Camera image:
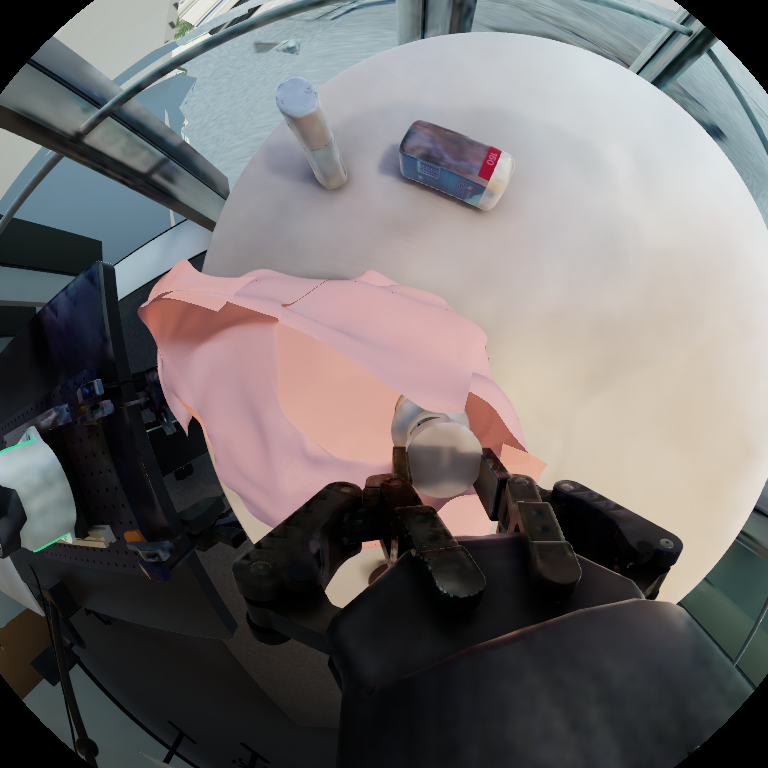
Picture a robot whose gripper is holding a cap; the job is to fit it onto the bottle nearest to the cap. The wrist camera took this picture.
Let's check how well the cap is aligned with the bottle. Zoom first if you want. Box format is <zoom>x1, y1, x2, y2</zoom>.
<zoom>360, 380, 500, 520</zoom>
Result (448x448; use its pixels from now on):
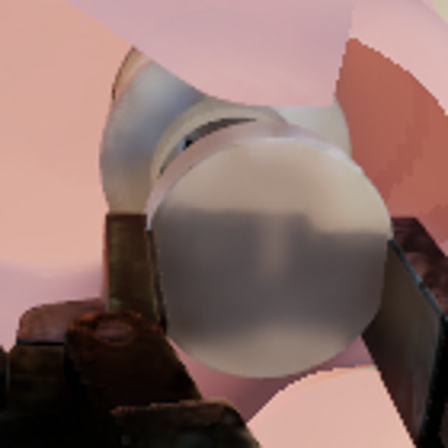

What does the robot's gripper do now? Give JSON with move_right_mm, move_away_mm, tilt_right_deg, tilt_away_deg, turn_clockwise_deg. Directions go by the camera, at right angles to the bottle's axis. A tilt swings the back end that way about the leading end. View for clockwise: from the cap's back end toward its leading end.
{"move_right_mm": -1.8, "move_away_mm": 1.7, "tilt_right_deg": -1, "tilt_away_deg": 0, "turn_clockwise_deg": 0}
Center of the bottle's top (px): [235, 194]
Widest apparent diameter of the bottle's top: 159 px
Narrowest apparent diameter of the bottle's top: 150 px
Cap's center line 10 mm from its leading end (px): [268, 258]
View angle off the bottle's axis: 16.5°
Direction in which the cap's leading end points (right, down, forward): [0.05, -0.11, 0.99]
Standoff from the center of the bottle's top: 34.4 mm
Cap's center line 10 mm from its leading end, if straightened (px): [267, 258]
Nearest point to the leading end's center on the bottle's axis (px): [253, 251]
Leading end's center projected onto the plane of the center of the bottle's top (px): [241, 183]
